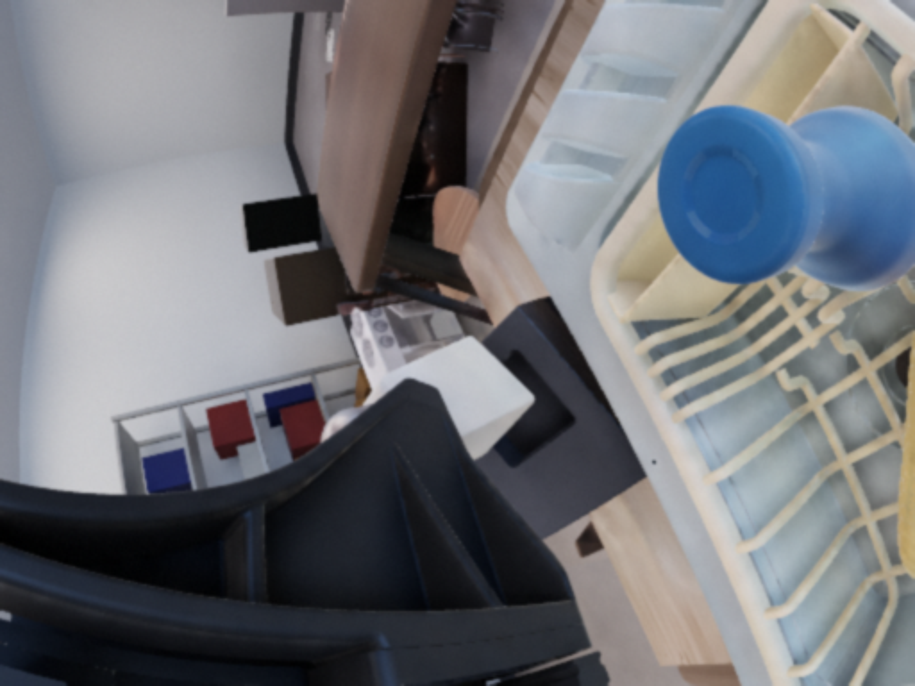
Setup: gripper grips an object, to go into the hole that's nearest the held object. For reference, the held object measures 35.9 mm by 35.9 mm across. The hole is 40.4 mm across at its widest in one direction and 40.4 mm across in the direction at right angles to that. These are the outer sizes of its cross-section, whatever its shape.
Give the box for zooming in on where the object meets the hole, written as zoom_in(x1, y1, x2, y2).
zoom_in(380, 260, 670, 550)
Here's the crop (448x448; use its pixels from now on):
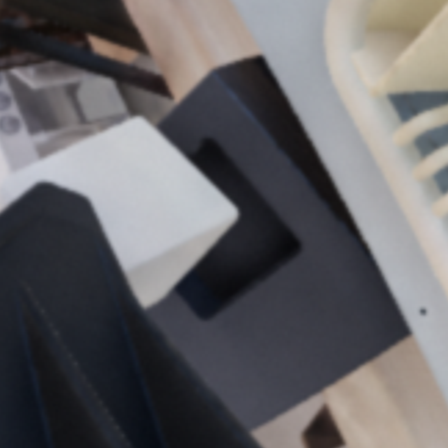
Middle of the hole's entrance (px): (206, 233)
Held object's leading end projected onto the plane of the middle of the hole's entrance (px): (180, 190)
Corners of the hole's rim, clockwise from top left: (116, 218), (208, 132), (305, 248), (203, 324)
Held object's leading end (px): (149, 210)
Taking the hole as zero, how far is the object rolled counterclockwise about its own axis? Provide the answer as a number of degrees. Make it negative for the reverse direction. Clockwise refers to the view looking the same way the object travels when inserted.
7
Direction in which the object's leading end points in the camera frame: [0.50, -0.14, 0.86]
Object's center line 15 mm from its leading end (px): (120, 225)
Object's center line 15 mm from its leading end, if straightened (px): (121, 228)
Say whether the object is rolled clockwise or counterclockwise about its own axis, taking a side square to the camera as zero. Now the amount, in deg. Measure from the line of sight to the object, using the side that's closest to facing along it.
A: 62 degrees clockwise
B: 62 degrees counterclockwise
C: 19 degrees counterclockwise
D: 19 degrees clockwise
C
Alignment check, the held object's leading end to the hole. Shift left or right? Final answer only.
Right
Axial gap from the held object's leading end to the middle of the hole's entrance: 18.6 mm
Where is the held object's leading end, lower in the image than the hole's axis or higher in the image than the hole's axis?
Higher
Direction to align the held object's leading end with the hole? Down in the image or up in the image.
Down
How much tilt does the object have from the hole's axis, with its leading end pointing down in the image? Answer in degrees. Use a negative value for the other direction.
3
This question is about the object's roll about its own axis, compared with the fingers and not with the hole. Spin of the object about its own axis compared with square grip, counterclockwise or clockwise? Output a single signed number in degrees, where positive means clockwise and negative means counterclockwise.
-7
